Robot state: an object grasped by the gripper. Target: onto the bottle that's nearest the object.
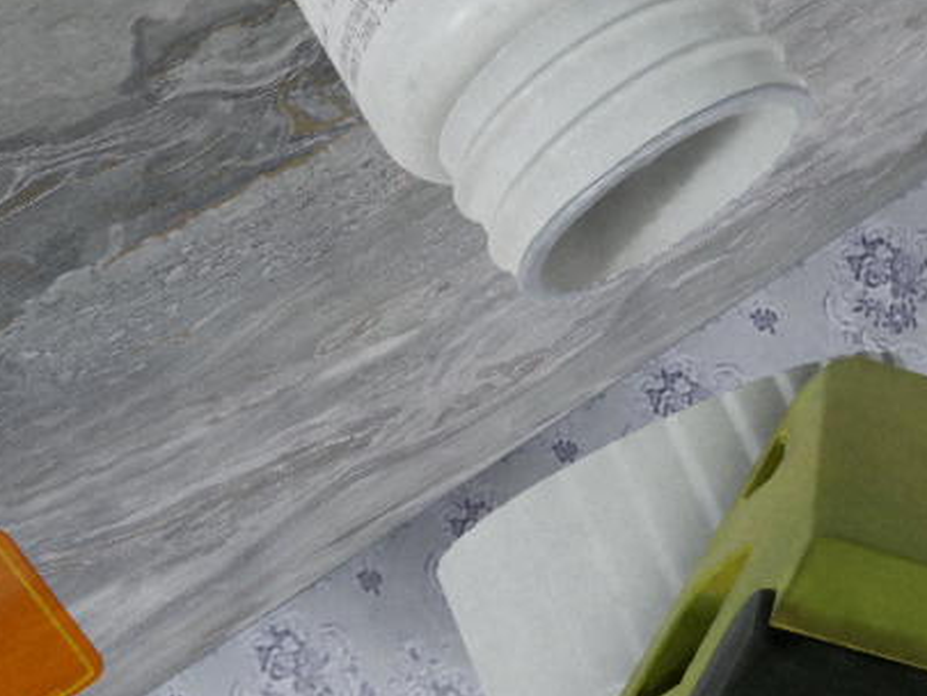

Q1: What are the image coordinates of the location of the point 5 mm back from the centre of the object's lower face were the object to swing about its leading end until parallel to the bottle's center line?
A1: [705, 524]
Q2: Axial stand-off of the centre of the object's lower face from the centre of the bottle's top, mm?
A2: 25 mm
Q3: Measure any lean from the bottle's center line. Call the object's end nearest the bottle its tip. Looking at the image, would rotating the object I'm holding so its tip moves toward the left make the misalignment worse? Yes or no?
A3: No
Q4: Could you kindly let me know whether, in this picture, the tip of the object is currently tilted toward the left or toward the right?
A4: The tip is tilted toward the right.
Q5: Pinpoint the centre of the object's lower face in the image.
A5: [672, 472]
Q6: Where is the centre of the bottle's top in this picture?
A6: [670, 204]
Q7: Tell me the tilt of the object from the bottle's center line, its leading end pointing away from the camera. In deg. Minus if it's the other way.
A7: 4
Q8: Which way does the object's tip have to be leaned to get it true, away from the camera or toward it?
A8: Toward
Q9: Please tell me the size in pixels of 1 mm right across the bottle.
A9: 9.8
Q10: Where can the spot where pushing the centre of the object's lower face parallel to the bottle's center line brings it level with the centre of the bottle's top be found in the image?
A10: [520, 233]
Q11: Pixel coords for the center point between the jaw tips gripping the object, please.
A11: [793, 470]
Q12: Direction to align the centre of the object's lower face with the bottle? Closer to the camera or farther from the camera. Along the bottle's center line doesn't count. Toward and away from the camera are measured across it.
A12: farther
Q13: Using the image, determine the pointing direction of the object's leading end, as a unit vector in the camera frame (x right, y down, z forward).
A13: [-0.39, -0.85, 0.36]
